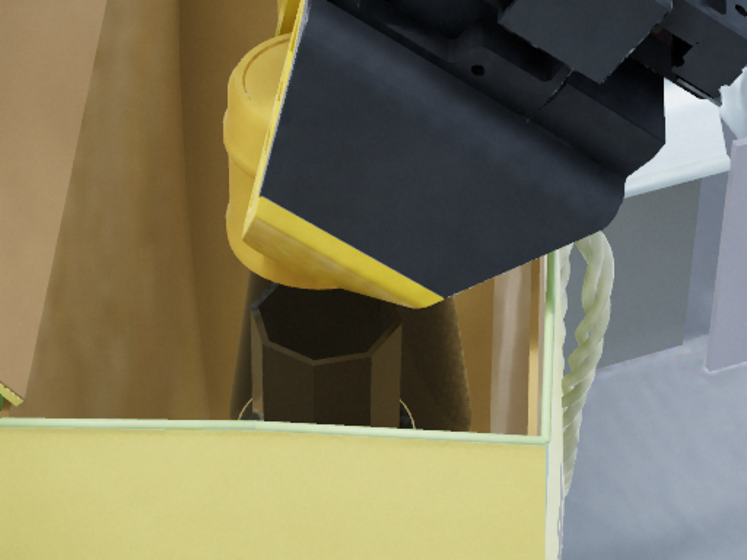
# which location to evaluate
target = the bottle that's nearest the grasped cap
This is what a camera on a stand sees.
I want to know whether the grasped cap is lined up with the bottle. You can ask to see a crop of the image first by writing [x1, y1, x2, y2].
[190, 140, 490, 440]
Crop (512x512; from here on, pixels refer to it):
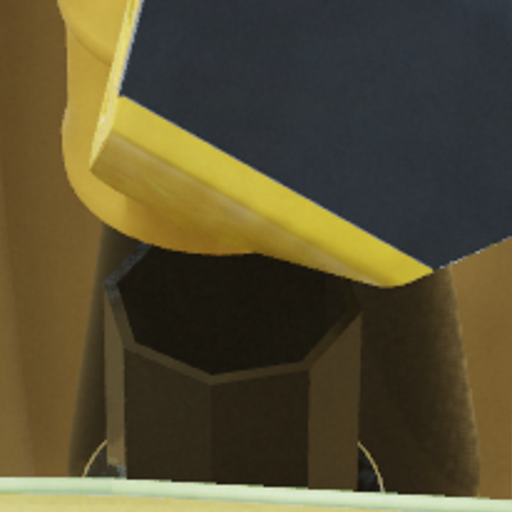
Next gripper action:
Move the grasped cap 1.1 mm right and 5.1 mm closer to the camera. Then slide it straight on.
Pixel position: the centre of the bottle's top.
(233, 296)
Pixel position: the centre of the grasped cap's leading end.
(221, 152)
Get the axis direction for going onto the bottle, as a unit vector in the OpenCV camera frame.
[0.00, 0.75, 0.66]
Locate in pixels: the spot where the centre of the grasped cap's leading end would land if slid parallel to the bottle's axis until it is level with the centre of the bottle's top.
(222, 265)
